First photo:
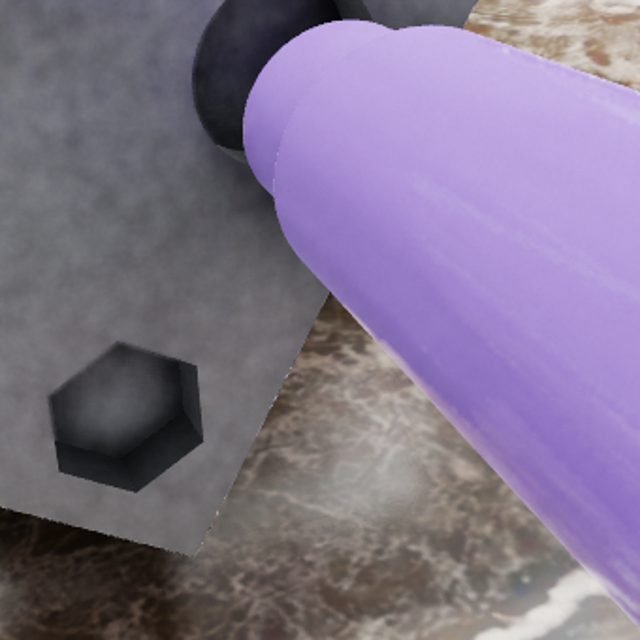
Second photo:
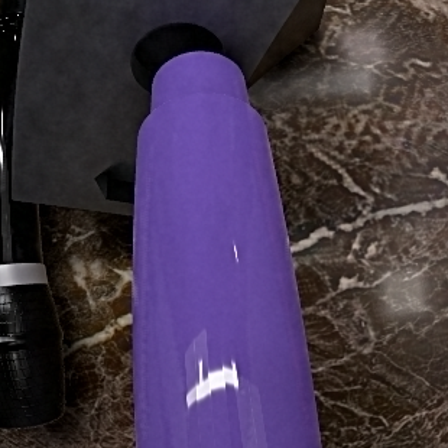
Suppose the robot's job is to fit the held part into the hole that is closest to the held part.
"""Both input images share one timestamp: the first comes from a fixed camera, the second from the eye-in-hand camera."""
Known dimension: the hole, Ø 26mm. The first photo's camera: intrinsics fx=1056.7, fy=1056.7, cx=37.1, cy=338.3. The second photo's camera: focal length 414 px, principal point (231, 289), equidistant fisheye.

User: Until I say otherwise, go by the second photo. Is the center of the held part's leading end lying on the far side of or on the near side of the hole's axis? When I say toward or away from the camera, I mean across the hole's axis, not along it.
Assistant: Far side
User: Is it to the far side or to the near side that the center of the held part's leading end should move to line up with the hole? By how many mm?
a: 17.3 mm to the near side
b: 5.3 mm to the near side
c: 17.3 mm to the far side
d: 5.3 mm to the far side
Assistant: b
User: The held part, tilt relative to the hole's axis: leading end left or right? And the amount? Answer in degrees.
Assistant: 0°
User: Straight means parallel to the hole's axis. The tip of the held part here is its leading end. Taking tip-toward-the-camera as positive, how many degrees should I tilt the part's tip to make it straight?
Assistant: -4 degrees
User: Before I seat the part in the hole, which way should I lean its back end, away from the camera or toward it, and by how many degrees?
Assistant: Toward the camera, by 4 degrees.
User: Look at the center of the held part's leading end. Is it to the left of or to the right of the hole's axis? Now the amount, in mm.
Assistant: 5.1 mm right
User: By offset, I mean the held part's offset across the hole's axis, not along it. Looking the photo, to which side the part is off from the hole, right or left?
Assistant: Right
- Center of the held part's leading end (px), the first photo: (332, 116)
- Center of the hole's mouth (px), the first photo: (286, 72)
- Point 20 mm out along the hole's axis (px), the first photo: (350, 99)
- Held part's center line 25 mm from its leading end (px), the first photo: (421, 176)
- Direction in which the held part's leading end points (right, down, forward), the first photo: [-0.15, -0.45, 0.88]
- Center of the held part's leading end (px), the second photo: (198, 85)
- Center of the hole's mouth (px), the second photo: (178, 63)
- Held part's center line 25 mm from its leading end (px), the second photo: (203, 152)
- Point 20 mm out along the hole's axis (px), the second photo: (179, 107)
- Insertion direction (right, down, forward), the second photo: [-0.10, -0.90, 0.42]
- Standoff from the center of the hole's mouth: 4.0 mm
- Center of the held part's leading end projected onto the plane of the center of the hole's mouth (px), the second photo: (197, 77)
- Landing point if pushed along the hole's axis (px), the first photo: (319, 110)
